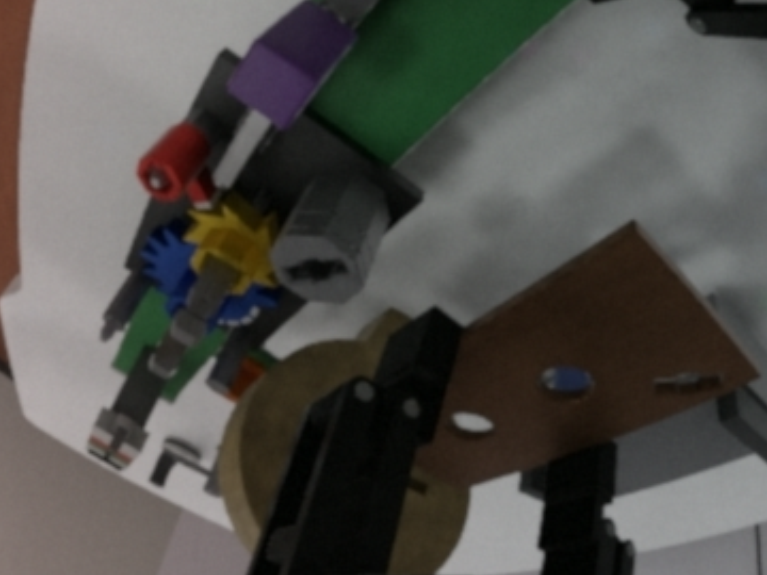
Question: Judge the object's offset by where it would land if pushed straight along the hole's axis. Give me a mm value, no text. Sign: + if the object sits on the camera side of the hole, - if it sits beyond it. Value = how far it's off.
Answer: 8
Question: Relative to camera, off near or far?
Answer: Near
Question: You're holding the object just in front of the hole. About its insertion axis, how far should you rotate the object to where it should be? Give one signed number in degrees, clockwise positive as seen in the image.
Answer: -4°
